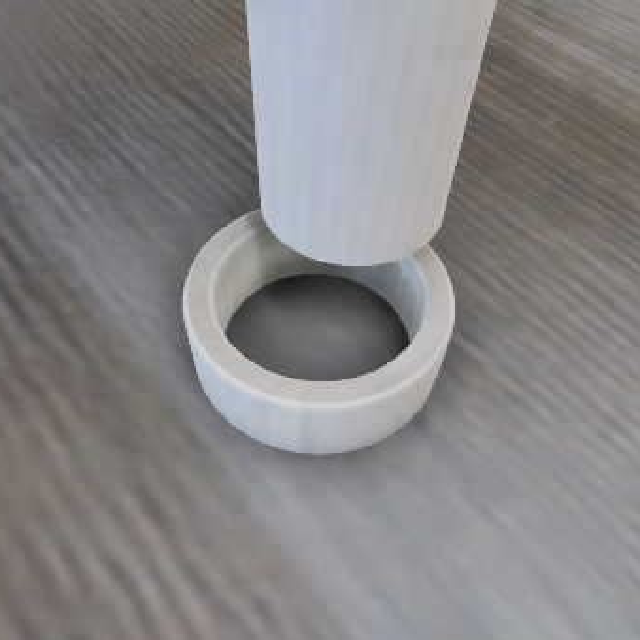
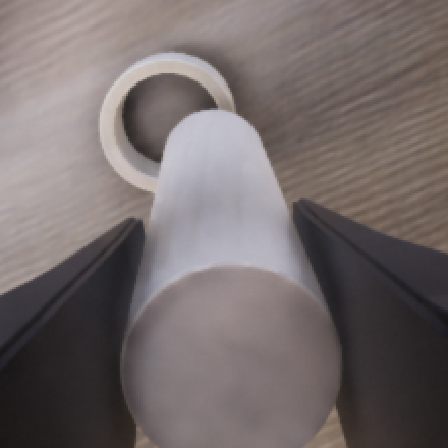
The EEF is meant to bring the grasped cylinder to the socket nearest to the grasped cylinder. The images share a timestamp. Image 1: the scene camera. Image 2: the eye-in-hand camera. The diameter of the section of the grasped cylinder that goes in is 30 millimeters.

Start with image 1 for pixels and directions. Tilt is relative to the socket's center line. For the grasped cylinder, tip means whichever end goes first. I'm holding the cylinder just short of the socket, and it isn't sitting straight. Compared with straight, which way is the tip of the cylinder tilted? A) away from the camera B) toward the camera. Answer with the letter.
B
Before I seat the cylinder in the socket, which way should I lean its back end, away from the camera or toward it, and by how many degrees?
Toward the camera, by 2 degrees.
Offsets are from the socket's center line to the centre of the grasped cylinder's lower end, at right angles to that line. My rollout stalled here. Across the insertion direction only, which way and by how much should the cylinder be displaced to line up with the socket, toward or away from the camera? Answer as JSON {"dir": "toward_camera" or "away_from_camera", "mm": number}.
{"dir": "toward_camera", "mm": 15.9}
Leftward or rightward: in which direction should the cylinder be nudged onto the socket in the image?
Leftward
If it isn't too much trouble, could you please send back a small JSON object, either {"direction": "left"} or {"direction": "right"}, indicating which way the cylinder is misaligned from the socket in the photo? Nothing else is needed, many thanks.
{"direction": "right"}
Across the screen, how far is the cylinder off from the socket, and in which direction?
4.2 mm to the right
